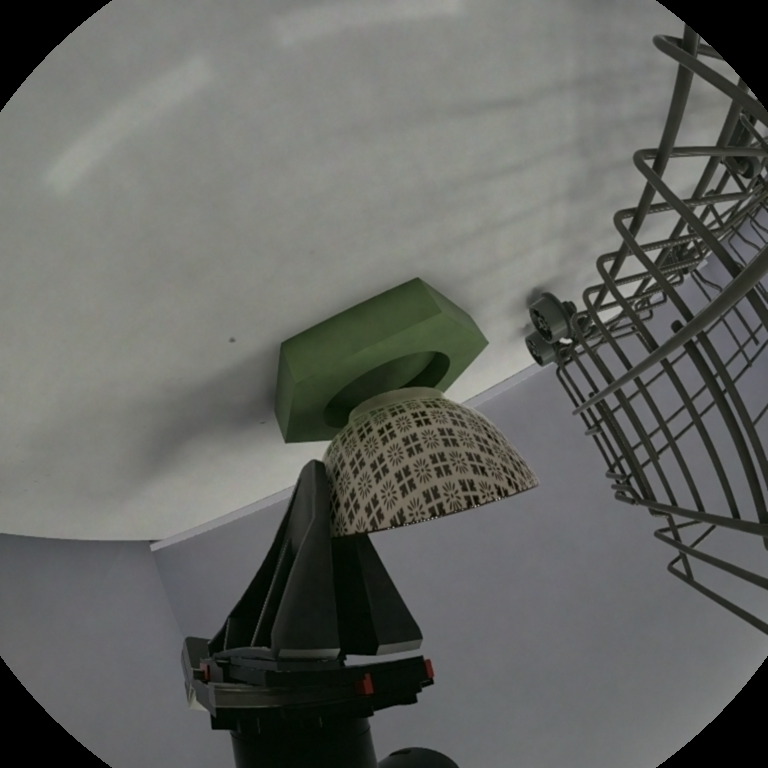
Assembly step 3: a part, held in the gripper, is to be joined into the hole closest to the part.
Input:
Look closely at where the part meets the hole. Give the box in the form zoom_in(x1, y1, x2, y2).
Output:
zoom_in(240, 230, 560, 550)
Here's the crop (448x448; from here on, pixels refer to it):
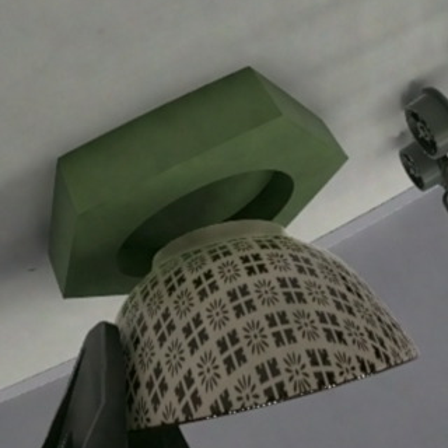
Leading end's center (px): (220, 250)
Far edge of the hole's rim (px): (220, 254)
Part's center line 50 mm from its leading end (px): (250, 376)
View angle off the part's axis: 70 deg
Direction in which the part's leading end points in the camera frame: [-0.21, -0.88, 0.42]
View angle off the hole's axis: 70 deg
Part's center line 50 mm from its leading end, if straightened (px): (278, 366)
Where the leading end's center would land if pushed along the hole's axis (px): (209, 229)
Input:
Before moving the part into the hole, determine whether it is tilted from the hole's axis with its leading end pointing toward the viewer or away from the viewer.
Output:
Away
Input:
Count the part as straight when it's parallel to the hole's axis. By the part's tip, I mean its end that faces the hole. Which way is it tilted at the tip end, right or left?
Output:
right
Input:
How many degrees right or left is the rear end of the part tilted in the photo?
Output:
12° left.
